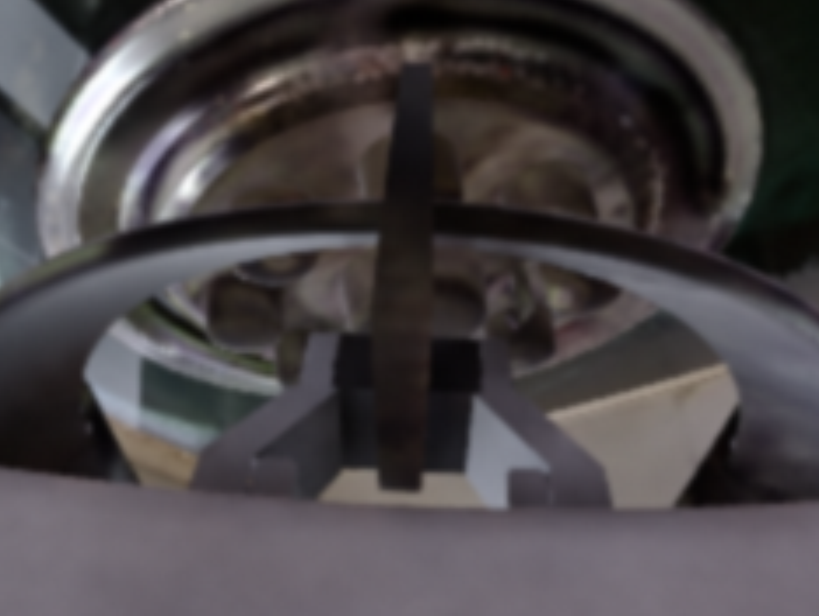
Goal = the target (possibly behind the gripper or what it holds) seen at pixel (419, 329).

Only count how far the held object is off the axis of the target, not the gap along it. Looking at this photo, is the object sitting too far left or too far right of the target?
It's sitting too far left.

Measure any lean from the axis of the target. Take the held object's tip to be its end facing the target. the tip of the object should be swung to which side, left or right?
left

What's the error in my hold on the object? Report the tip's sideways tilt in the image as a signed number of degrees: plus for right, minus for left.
8°

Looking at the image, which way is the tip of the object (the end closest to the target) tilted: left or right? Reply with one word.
right

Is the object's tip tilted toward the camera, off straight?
No.

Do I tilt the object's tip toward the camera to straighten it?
Yes.

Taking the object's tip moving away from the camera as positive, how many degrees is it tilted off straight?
9°
